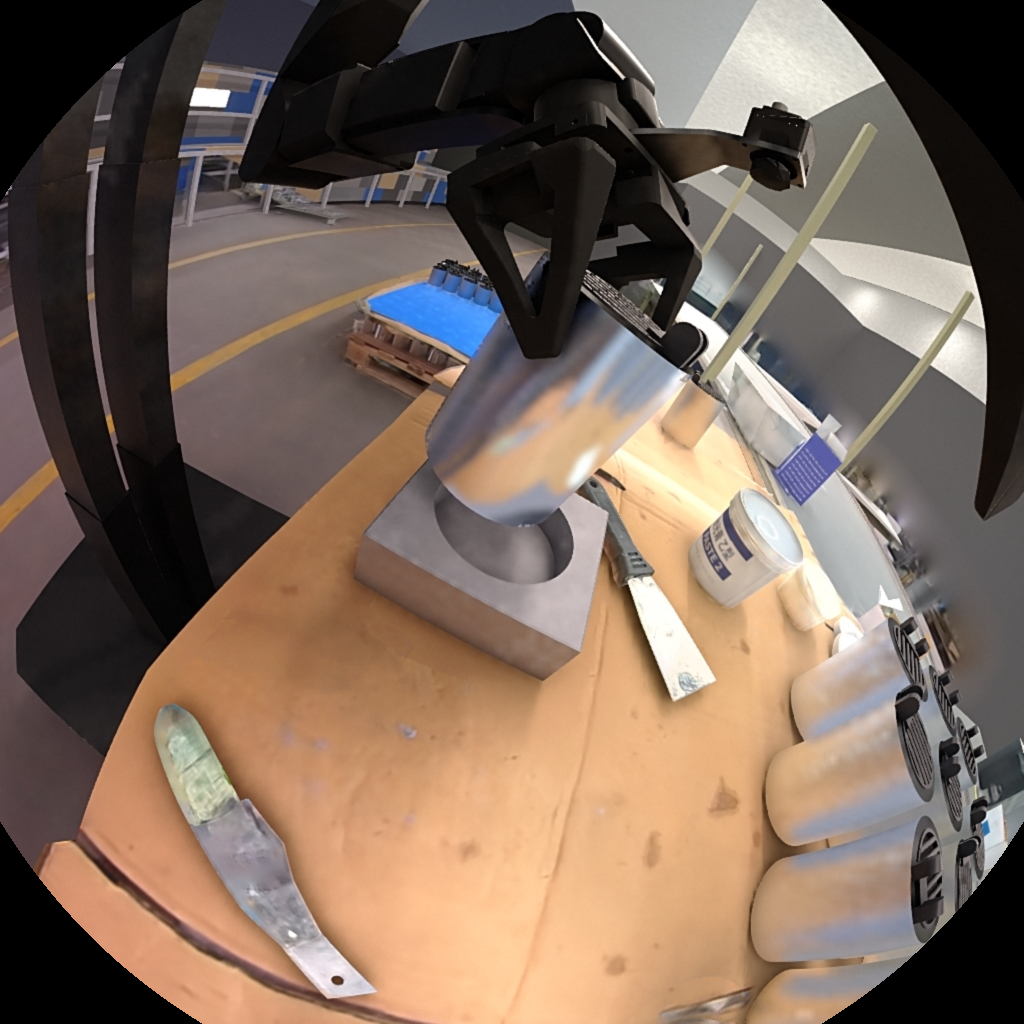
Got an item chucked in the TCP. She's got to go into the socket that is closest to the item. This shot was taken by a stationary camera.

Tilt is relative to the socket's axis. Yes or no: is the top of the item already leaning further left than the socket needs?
no
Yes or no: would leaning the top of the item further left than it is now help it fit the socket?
yes
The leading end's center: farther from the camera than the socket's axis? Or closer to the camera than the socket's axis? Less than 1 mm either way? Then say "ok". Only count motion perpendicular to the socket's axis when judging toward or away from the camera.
farther
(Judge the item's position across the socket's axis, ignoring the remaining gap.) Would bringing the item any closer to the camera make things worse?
No
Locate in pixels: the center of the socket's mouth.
x=507, y=519
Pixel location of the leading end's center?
x=493, y=464
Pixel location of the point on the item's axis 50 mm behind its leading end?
x=546, y=399
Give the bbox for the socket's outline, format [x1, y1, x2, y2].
[434, 466, 573, 584]
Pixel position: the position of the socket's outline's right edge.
x=572, y=555
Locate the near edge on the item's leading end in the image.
x=466, y=507
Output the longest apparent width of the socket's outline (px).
151 px
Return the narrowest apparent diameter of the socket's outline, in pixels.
101 px
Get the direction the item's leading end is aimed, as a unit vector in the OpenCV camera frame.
[-0.54, 0.57, 0.62]
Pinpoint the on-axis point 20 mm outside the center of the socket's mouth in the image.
x=522, y=495
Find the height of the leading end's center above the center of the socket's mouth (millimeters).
18.6 mm
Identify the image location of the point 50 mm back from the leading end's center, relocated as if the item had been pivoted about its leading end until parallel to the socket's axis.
x=532, y=390
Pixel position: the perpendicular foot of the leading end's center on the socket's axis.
x=521, y=497
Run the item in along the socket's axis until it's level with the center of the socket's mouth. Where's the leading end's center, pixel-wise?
x=481, y=487
